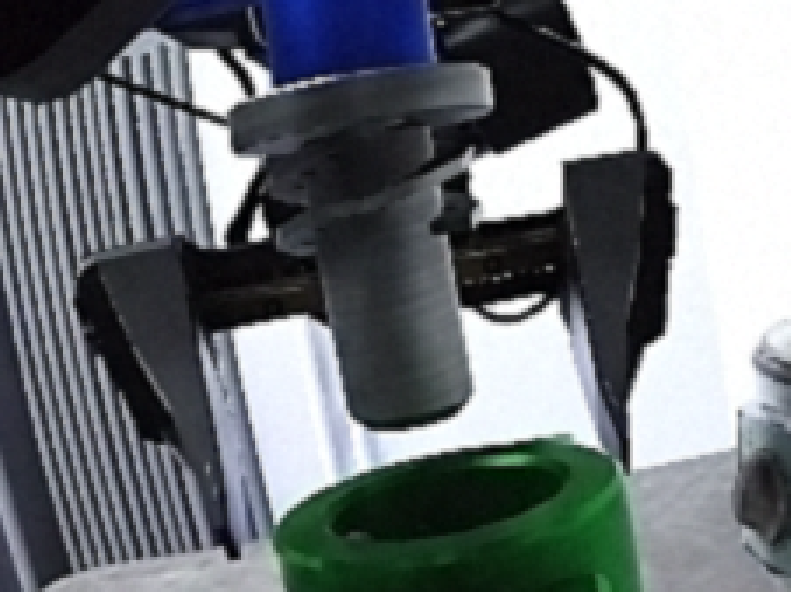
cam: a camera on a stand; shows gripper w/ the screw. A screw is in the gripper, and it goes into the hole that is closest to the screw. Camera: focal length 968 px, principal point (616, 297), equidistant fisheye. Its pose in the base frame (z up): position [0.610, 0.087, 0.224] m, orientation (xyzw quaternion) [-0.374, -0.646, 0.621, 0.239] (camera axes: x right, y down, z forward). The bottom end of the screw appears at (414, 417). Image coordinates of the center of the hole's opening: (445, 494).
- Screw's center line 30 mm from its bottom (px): (357, 94)
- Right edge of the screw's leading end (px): (477, 405)
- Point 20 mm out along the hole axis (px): (399, 256)
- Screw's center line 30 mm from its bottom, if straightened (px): (358, 94)
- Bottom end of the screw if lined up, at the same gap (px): (433, 439)
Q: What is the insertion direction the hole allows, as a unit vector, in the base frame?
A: [0.00, 0.00, -1.00]
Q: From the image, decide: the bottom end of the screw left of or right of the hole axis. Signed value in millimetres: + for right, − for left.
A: -1
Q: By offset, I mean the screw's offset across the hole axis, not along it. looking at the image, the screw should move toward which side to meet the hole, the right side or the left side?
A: the right side
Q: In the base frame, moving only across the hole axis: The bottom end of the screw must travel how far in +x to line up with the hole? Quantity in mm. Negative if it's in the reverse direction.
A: 6
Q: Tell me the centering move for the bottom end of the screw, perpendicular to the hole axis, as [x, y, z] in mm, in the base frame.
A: [5.6, 9.0, 0.0]
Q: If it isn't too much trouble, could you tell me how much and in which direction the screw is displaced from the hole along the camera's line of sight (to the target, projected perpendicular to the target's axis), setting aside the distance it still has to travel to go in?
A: 11 mm away from the camera
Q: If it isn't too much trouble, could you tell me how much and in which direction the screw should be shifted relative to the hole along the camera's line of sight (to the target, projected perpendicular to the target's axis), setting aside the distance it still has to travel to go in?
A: 11 mm toward the camera
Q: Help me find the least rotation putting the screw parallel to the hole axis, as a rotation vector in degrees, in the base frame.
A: [1, -1, 0]
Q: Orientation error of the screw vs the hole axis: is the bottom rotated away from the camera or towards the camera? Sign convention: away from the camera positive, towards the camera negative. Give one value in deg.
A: 1.1
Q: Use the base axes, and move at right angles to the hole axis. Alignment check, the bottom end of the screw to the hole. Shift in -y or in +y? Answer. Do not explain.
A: +y
